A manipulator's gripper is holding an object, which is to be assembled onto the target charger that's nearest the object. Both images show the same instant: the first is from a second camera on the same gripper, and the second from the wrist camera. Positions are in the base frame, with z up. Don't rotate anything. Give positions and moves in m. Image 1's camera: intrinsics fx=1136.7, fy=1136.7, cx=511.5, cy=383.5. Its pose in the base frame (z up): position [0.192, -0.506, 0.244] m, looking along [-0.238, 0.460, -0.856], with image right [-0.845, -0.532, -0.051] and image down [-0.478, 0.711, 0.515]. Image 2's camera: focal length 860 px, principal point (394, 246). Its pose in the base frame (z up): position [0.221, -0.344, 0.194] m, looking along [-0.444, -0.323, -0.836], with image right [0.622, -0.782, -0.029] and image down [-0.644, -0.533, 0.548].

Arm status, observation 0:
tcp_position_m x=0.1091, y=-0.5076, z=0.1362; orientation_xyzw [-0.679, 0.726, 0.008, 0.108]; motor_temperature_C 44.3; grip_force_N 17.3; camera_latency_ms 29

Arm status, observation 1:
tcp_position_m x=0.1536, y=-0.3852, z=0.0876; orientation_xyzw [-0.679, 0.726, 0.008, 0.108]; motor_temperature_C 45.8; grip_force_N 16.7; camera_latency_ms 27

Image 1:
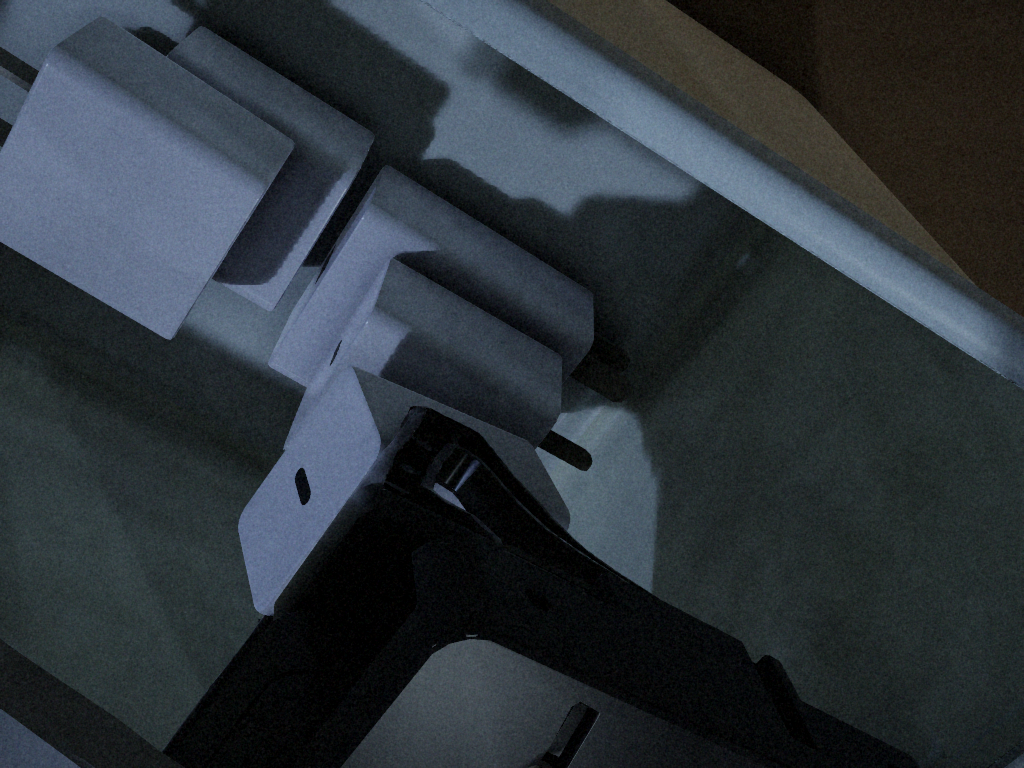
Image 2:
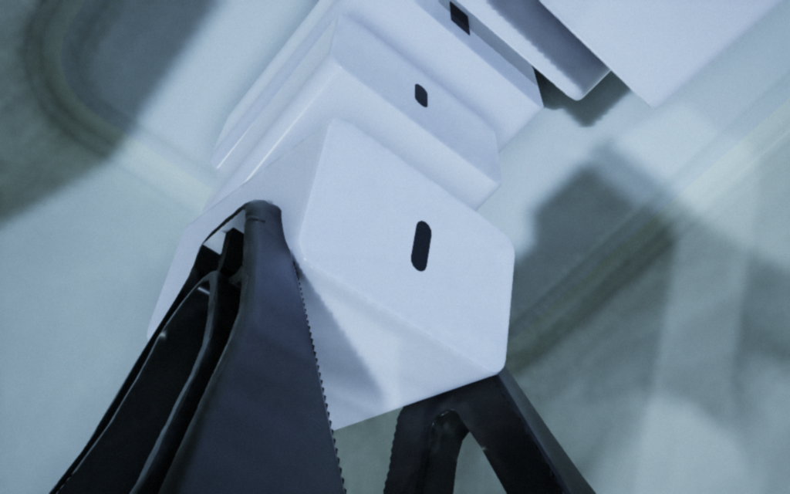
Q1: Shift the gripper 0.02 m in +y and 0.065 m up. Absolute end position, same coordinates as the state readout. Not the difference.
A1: x=0.1536, y=-0.3652, z=0.1526
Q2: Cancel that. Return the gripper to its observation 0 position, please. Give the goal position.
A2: x=0.1091, y=-0.5076, z=0.1362
